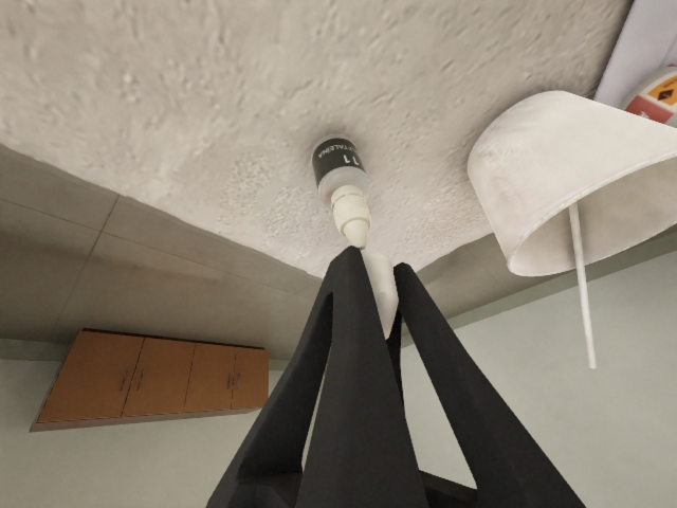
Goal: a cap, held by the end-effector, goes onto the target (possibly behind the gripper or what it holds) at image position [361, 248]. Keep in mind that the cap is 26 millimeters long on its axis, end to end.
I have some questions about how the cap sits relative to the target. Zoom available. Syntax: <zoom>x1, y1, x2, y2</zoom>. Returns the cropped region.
<zoom>310, 220, 420, 330</zoom>
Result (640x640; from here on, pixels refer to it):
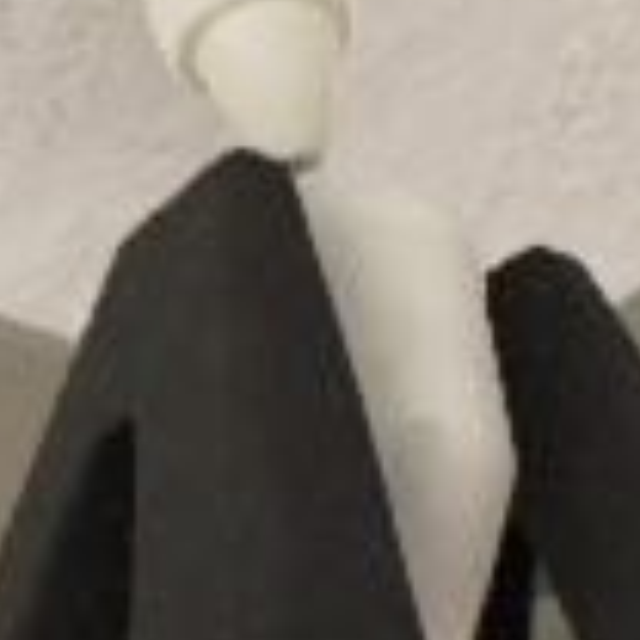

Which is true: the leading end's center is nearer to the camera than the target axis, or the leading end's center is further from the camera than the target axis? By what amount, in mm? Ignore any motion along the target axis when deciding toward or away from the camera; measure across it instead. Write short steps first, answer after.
Leading end at [319, 266], target at [299, 164]
Gap along the axis ≈ 4.0 mm
Pushed straight on, it lands at [305, 213]
Its miss has a component of 49.1 px further from the camera
Scale that way ≈ 9.17 px/mm
Offset = 49.1 / 9.17 = 5.4 mm
So: Further, 5.4 mm

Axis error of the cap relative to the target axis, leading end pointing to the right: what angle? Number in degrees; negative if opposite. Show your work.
Leading end at [319, 266]
10 mm back along its center line: [338, 414]
If it were straight, that would be at [356, 410]
The difference has a component of 19.1 px to the left
At about 17.46 px/mm, that's 19.1 / 17.46 = 1.1 mm
Its tail end leans asin(1.1 / 10) = 6° that way, so its leading end points to the right
So: +6
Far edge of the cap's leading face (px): [338, 339]
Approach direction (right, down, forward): [-0.15, -0.80, 0.58]
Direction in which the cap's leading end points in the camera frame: [-0.05, -0.82, 0.56]
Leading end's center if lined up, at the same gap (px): [313, 218]
